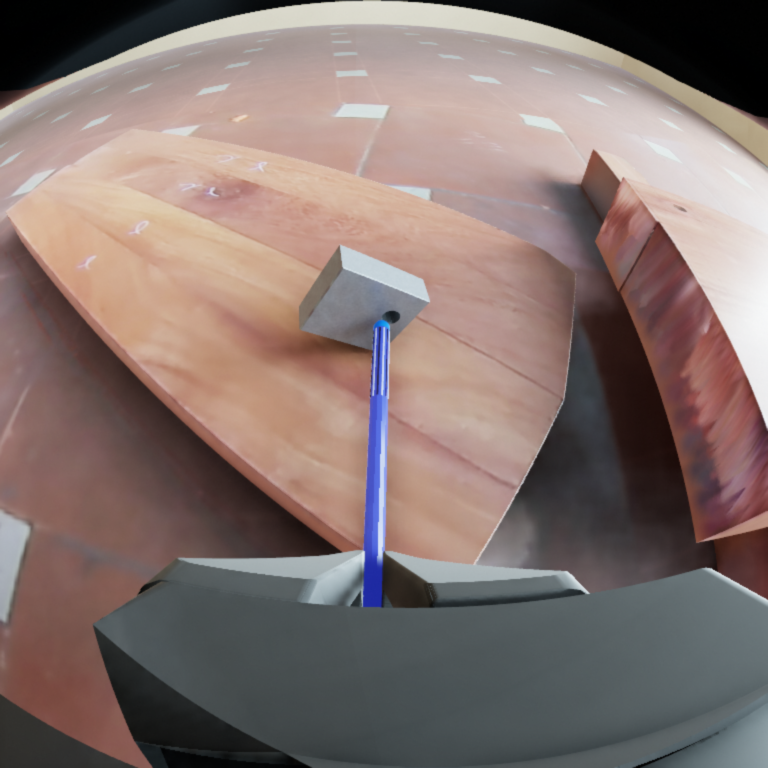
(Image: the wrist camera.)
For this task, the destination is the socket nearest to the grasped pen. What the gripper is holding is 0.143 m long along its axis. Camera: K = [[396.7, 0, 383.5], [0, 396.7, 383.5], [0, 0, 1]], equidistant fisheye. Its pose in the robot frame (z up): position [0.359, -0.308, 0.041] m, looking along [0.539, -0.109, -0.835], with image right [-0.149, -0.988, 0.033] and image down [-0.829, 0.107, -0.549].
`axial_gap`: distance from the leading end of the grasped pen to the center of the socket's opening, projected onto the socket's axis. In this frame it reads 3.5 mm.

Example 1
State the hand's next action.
Tilt the grasped pen's back end 10 degrees right and 3 degrees to the far side, pivoting on its leading end. Shift the grasped pen 4.3 mm right and 0.9 mm to the far side. Then push it straight in.

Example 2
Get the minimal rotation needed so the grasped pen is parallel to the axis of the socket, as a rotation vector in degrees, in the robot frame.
[0, -1, 10]

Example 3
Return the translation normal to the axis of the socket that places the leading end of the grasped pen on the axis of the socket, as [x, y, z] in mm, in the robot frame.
[0.0, -4.4, -0.1]

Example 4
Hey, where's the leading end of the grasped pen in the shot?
[381, 324]

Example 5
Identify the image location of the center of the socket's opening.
[390, 317]

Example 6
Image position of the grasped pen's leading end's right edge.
[389, 323]

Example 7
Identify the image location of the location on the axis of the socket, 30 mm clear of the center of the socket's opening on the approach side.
[403, 375]

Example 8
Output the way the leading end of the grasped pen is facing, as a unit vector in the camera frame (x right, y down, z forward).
[0.02, -0.82, 0.57]

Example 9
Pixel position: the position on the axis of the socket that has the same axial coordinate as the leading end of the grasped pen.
[392, 323]

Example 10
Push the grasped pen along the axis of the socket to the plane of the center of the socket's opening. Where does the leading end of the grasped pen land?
[380, 318]
